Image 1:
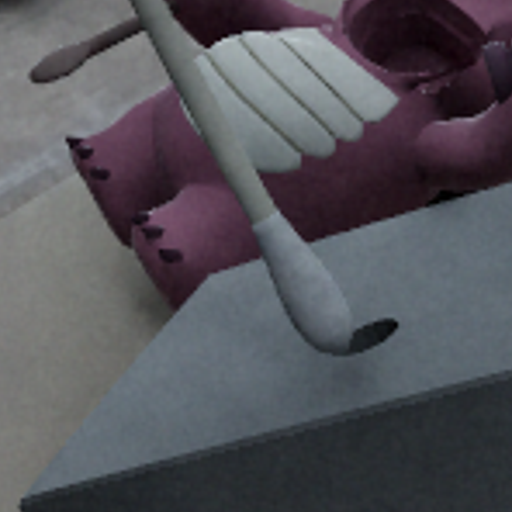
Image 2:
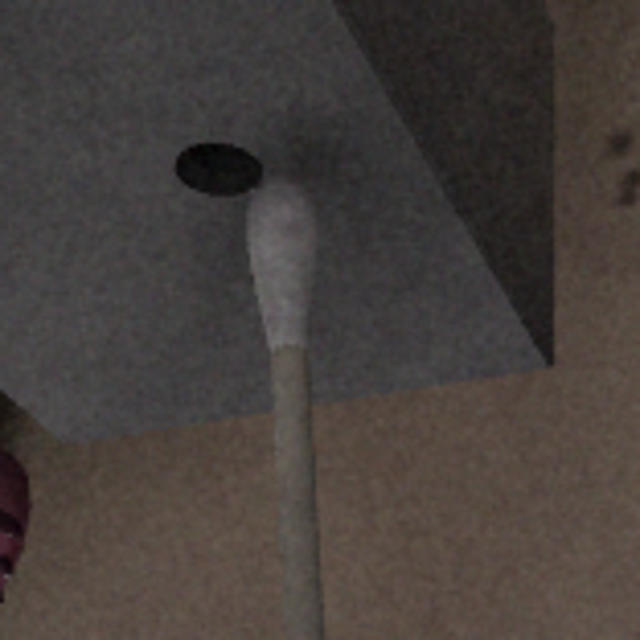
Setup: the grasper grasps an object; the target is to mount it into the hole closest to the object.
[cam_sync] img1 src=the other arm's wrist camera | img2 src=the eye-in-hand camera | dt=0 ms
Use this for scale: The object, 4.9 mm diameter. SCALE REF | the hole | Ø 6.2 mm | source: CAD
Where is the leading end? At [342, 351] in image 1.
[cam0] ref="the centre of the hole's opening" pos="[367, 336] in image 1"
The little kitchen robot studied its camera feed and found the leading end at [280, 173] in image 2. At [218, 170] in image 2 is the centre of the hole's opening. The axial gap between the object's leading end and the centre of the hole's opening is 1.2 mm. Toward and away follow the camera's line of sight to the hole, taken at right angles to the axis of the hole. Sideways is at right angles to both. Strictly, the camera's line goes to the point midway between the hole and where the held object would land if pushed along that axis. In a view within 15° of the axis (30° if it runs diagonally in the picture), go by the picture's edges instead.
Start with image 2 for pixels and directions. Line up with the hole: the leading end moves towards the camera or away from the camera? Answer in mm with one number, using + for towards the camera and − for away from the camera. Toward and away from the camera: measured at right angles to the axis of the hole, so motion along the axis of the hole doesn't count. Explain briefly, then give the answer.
Image 2: leading end at [280, 173], hole at [218, 170]
Image 1: leading end at [342, 351], hole at [367, 336]
Let g be the gap along the axis, d the offset away from image 2's camera, and s the offset to the right in image 2
s ≈ 4.3 mm
In image 2 it looks -0.2 mm out along the axis: 0.81 g + 0.58 d - 0.01 s = -0.2
In image 1 it looks -2.5 mm across the axis (right is positive): -0.56 d - 0.83 s = -2.5
Solving: g = 1.2 mm, d = -1.9 mm
Answer: -1.9

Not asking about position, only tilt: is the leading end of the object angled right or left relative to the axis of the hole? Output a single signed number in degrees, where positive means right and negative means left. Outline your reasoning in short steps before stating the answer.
Leading end at [280, 173]
30 mm back along its center line: [302, 578]
If it were straight, that would be at [252, 574]
The difference has a component of 50.1 px right
At about 16.01 px/mm, that's 50.1 / 16.01 = 3.1 mm
Its tail end leans asin(3.1 / 30) = 6° that way, so its leading end points left
Answer: -6

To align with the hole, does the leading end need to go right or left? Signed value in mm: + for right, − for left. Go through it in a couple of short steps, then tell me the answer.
Leading end at [280, 173], hole at [218, 170]
Gap along the axis ≈ 1.2 mm
Pushed straight in, it lands at [281, 159]
Its miss has a component of 61.9 px right
Scale that way ≈ 14.48 px/mm
Offset = 61.9 / 14.48 = 4.3 mm
Answer: -4.3
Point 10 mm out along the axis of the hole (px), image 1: [322, 237]
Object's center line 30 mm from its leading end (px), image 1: [170, 47]
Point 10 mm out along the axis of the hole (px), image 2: [208, 293]
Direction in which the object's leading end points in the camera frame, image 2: [-0.06, -0.93, 0.35]
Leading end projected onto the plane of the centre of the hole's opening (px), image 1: [348, 363]
